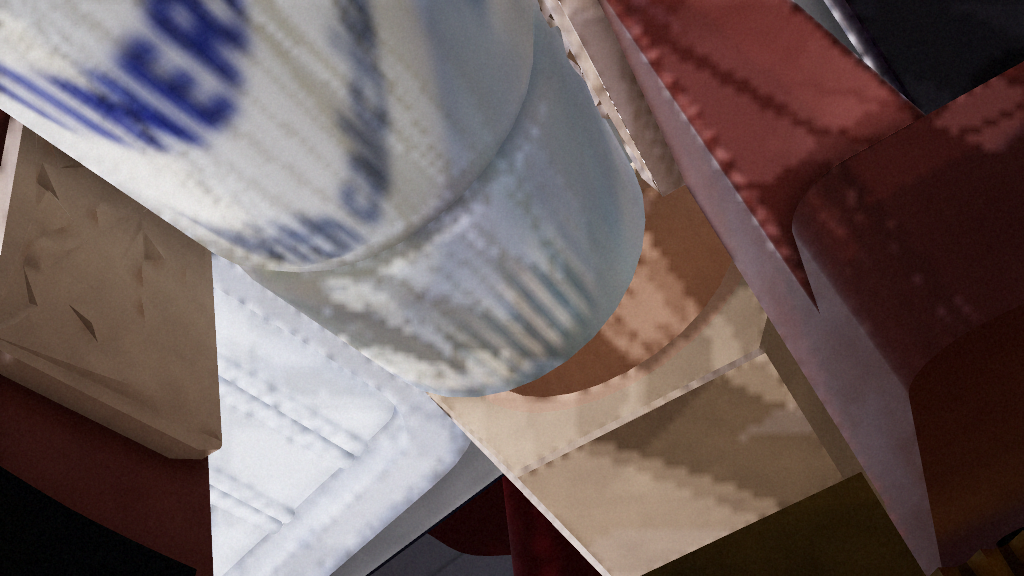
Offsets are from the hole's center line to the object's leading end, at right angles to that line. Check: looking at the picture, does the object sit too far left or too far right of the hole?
Too far left
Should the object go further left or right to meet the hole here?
right
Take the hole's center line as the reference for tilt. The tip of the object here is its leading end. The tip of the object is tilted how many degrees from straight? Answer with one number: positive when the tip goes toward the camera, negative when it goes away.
-23°
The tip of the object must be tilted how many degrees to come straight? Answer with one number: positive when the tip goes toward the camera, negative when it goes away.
+23°
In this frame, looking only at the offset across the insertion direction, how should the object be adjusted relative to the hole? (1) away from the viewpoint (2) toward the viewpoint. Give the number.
1
